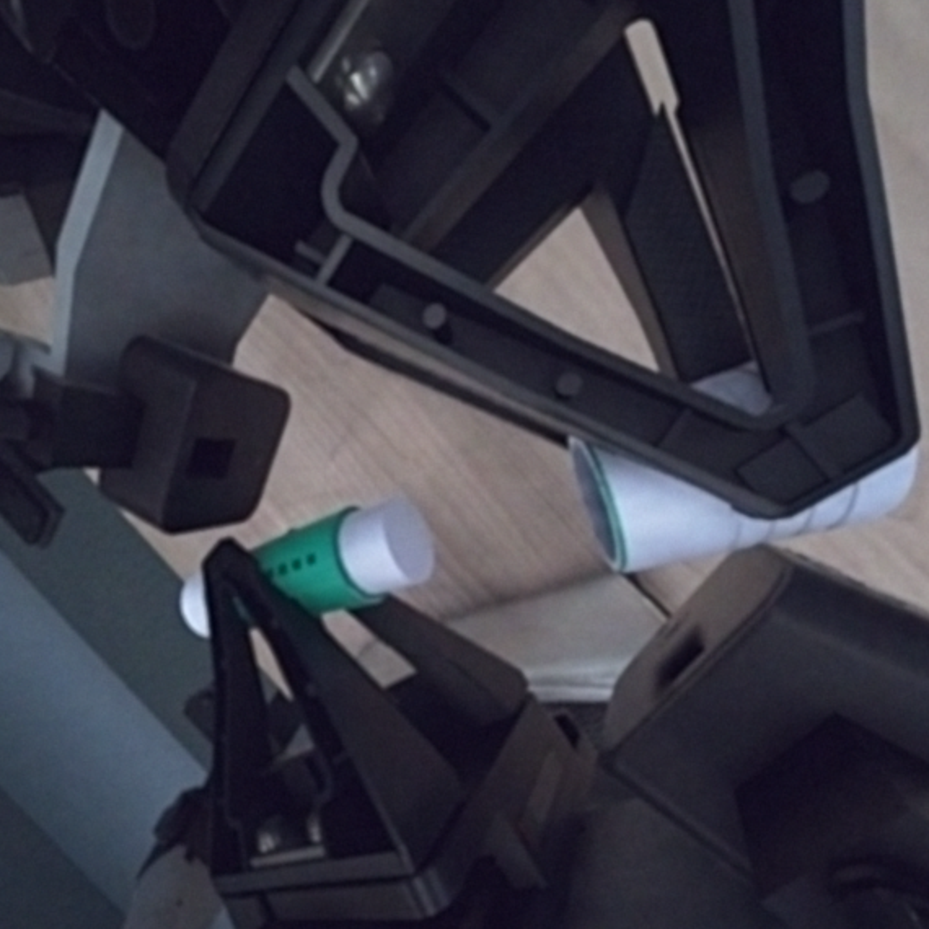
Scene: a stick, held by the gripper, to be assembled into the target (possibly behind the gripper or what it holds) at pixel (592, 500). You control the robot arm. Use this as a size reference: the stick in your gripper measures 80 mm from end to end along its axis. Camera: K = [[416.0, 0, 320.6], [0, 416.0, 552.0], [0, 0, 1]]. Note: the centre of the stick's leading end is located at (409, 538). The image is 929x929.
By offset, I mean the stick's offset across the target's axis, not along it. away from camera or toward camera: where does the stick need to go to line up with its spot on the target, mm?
toward camera, 9.4 mm

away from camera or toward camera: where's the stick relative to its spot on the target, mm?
away from camera, 9.4 mm

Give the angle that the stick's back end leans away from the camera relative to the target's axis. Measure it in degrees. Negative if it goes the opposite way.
15

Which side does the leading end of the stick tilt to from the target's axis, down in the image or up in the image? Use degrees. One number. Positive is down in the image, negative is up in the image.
-1

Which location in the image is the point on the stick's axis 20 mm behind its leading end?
(341, 560)

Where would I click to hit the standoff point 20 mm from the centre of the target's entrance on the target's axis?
(469, 535)

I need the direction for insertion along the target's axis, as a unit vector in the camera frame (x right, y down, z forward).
[0.86, -0.27, -0.44]

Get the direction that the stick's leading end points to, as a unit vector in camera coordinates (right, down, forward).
[0.72, -0.26, -0.65]

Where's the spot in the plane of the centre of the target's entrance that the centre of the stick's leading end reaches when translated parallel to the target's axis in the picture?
(579, 487)
